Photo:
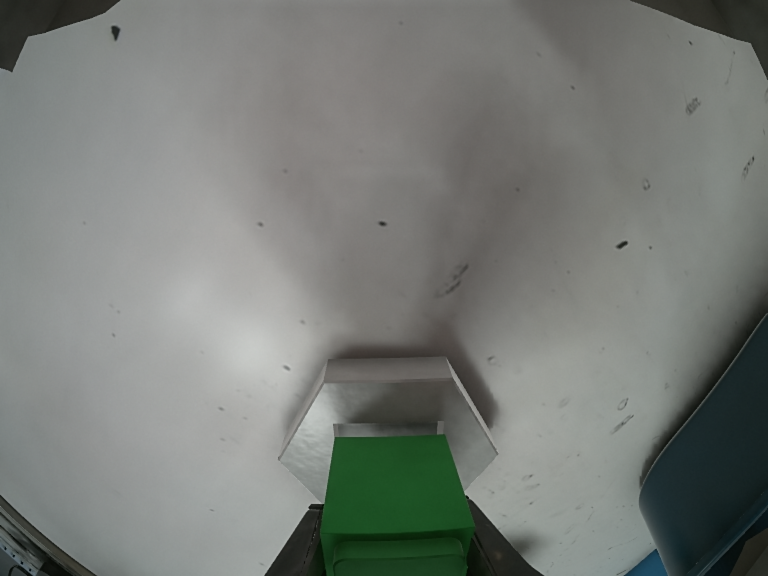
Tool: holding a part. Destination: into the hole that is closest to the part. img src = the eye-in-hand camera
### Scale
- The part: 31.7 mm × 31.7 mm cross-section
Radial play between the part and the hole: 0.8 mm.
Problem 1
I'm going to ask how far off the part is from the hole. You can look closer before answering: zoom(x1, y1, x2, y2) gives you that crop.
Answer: zoom(290, 346, 520, 576)
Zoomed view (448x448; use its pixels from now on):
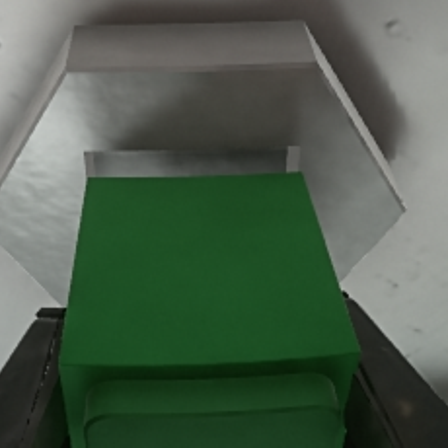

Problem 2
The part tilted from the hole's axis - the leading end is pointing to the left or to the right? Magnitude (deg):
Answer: Left, 0.8°

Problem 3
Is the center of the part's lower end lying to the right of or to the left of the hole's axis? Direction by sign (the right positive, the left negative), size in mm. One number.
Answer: 0.2

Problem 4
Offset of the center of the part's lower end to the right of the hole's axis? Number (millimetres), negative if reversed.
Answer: 0.2

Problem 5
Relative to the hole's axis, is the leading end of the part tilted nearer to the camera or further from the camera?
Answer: Further

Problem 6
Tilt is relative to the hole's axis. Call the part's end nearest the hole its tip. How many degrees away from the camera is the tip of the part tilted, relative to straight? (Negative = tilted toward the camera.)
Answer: 7.5°

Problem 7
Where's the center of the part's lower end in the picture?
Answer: (195, 258)

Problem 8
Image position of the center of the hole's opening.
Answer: (192, 227)

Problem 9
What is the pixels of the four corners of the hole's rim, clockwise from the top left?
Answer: (83, 150), (300, 145), (286, 287), (99, 292)

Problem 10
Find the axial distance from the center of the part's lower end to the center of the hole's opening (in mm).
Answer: 8.1 mm

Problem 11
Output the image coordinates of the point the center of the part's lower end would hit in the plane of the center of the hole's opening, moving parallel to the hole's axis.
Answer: (193, 224)

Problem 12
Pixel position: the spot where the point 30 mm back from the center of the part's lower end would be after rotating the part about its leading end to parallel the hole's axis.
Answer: (203, 418)
